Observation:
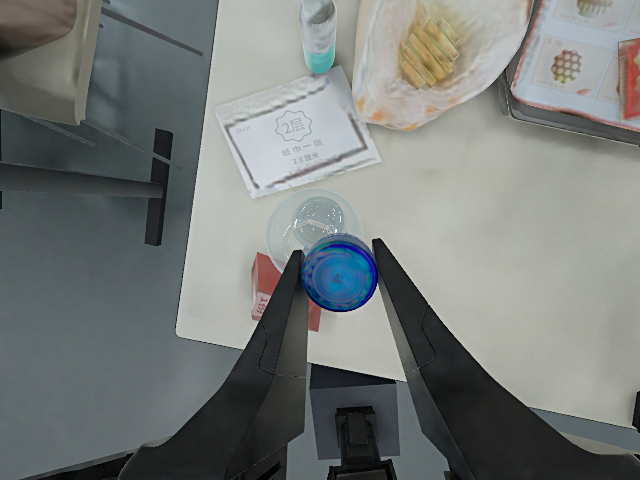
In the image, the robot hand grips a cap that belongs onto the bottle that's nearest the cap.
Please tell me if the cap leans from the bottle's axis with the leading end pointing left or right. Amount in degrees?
Right, 5°

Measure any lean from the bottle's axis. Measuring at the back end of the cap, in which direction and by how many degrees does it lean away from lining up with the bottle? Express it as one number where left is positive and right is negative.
+5°

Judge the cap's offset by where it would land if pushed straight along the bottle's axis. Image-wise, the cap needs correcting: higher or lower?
Higher

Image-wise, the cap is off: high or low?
Low

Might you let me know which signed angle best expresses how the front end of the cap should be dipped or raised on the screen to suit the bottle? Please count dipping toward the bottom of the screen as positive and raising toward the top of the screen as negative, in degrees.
+5°

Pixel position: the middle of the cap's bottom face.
(339, 265)

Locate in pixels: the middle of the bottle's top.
(309, 248)

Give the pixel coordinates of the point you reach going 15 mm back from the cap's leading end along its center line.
(338, 278)

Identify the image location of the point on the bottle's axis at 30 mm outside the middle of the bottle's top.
(302, 265)

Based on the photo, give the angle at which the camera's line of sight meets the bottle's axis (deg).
12°

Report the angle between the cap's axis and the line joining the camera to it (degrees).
21°

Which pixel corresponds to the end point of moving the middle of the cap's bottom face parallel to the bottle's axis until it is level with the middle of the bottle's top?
(339, 262)
